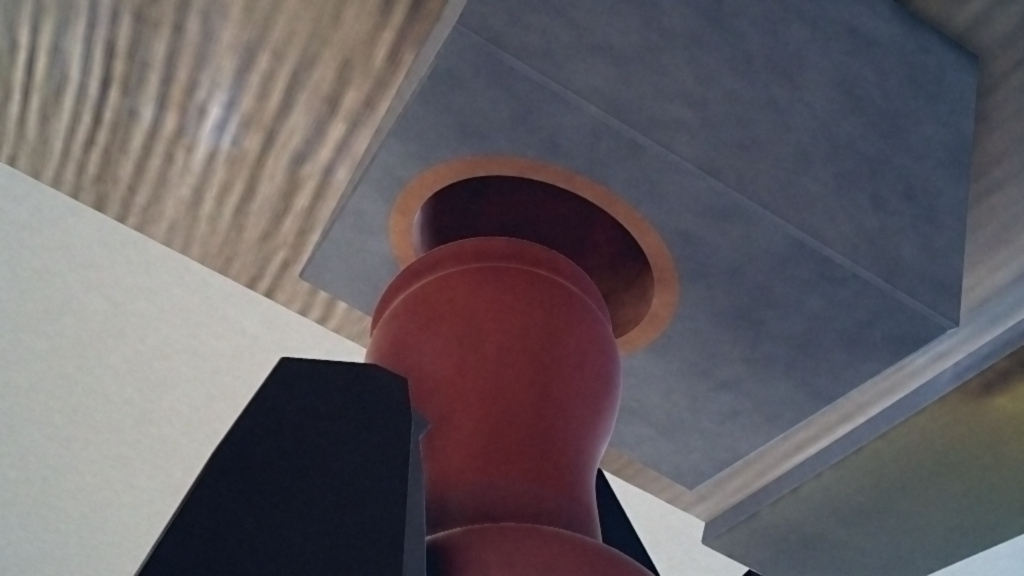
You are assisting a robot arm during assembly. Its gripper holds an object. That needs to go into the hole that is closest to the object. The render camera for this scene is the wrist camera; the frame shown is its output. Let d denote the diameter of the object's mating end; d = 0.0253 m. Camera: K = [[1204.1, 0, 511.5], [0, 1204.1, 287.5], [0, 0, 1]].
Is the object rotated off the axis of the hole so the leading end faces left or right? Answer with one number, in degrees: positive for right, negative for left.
-13
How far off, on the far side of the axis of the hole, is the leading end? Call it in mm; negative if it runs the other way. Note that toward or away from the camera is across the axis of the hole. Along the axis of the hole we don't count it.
-3.4
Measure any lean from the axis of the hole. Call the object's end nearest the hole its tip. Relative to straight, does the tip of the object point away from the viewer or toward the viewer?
away
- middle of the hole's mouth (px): (530, 267)
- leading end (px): (491, 337)
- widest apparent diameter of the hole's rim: 251 px
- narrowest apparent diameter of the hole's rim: 158 px
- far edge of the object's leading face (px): (467, 431)
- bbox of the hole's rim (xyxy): [412, 175, 654, 348]
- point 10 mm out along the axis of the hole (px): (505, 335)
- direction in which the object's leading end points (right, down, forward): [-0.04, -0.52, 0.85]
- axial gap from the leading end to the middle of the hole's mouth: 13.3 mm
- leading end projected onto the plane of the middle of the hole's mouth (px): (526, 245)
